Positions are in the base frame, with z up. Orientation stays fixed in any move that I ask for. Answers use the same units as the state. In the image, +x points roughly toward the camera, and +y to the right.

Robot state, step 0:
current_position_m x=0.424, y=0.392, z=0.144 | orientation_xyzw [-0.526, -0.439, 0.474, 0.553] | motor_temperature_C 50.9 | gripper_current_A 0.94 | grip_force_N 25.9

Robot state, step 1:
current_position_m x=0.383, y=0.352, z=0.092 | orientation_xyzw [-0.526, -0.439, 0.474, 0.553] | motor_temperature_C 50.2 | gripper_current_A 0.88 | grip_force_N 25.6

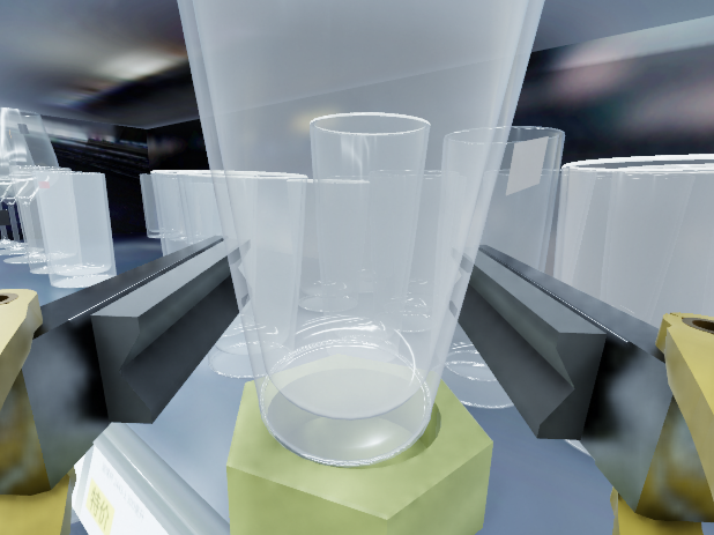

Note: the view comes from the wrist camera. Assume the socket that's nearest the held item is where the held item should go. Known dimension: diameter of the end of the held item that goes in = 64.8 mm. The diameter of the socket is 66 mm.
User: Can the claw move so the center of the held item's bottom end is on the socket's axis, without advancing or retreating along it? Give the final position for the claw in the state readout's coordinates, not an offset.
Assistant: x=0.378, y=0.356, z=0.092
